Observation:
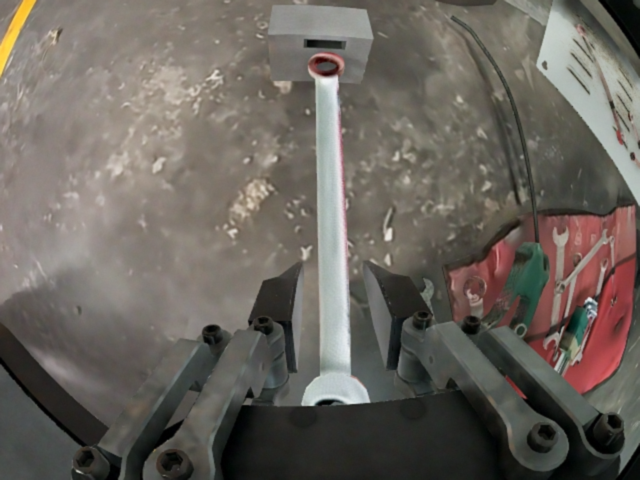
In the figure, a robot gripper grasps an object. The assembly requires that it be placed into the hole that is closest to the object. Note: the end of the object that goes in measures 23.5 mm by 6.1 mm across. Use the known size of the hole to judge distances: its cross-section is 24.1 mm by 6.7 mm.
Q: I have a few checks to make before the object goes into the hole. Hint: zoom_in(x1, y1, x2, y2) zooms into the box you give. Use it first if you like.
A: zoom_in(250, 30, 370, 150)
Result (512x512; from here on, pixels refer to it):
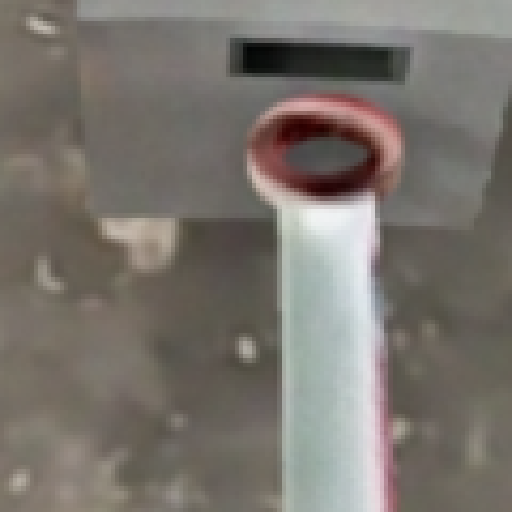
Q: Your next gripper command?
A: Twist the object 7.1° clockwise, as seen from its tail end. Shift the object 6 mm to the near side. Then slide it straight in.
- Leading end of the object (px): (322, 108)
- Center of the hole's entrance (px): (319, 60)
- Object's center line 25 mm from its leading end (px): (328, 212)
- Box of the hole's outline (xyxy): [241, 41, 398, 80]
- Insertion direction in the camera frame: [-0.02, -0.97, 0.25]
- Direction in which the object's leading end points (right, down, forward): [-0.02, -0.97, 0.25]
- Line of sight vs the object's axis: 40.1°
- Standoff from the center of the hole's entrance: 6 mm
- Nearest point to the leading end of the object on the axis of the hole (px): (320, 81)
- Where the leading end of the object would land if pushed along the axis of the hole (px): (321, 86)
